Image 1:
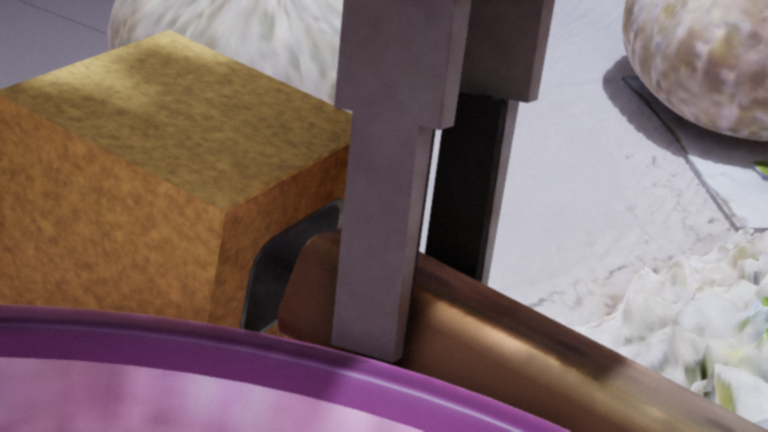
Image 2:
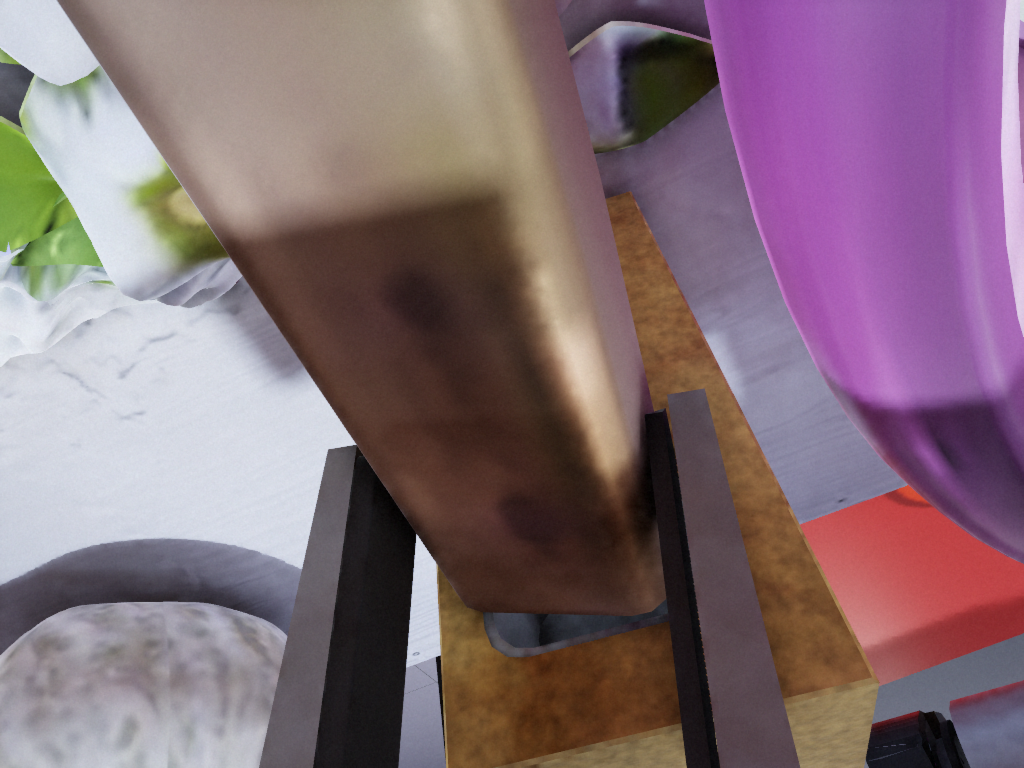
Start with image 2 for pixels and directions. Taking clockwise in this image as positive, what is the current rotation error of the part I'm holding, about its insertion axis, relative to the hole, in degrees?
+17°
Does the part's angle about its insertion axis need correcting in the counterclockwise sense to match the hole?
Yes.
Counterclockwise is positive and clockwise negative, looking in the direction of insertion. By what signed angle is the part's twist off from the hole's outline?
-17°
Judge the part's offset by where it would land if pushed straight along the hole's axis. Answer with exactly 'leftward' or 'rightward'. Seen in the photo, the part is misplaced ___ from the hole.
leftward
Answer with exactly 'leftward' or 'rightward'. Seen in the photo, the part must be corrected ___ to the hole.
rightward
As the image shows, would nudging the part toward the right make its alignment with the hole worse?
No
